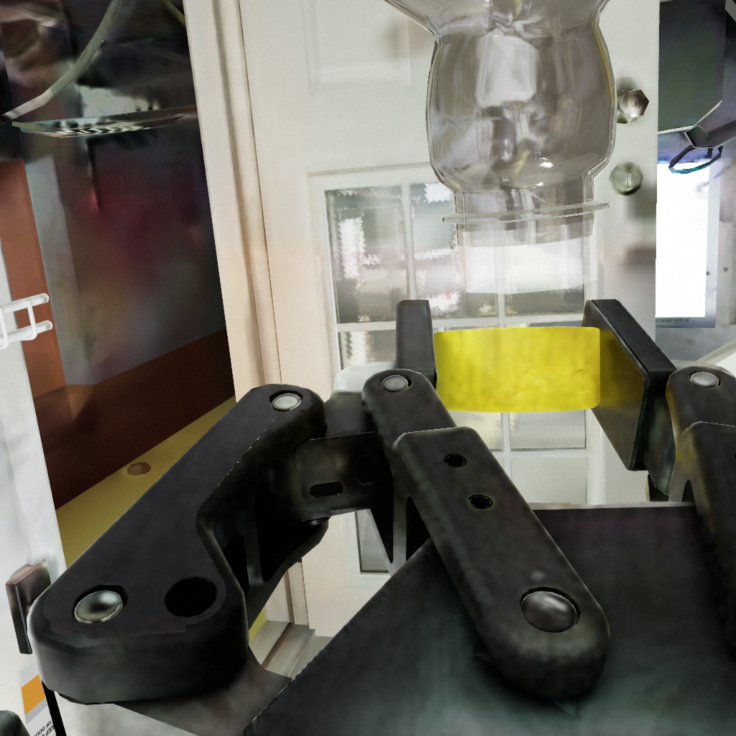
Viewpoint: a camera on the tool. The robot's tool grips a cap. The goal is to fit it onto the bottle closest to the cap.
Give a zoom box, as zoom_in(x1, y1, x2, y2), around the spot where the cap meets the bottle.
zoom_in(370, 230, 640, 500)
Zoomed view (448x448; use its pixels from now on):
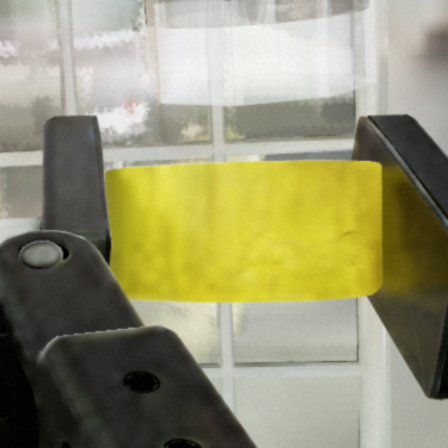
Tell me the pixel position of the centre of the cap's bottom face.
(240, 167)
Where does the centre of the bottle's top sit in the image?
(259, 89)
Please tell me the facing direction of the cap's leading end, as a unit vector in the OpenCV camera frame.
[-0.02, -1.00, -0.01]
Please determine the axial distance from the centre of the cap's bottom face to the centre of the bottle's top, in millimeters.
9
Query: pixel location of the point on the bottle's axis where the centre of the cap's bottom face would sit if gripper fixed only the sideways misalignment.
(261, 156)
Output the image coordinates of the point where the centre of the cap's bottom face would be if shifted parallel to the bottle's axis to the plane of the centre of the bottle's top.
(237, 97)
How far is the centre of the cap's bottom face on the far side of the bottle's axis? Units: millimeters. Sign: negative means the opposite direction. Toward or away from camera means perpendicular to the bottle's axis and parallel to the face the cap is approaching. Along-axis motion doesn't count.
-7
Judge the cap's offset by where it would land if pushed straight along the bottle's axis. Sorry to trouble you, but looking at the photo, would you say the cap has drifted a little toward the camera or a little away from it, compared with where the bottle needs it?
toward
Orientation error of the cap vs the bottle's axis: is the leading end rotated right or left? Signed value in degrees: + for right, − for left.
1
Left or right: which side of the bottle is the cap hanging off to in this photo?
left
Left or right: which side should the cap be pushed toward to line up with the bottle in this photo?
right
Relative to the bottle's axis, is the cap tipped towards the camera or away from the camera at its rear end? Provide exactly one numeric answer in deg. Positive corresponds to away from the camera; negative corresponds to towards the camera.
-14
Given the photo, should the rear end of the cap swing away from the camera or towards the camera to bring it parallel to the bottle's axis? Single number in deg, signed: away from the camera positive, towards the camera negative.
14
